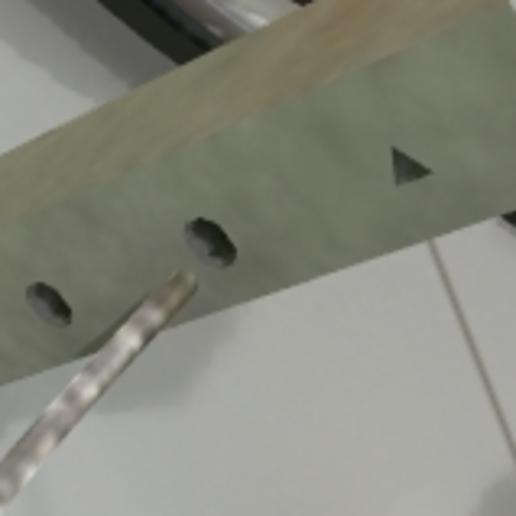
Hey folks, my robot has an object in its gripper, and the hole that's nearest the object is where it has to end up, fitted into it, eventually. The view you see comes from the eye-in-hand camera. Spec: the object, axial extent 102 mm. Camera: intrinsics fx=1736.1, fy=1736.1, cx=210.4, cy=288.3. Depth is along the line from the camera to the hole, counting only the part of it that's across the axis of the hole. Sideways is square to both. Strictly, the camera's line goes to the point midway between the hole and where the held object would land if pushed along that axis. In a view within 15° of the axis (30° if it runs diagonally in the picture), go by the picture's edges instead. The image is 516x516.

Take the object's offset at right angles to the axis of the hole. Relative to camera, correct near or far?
Near
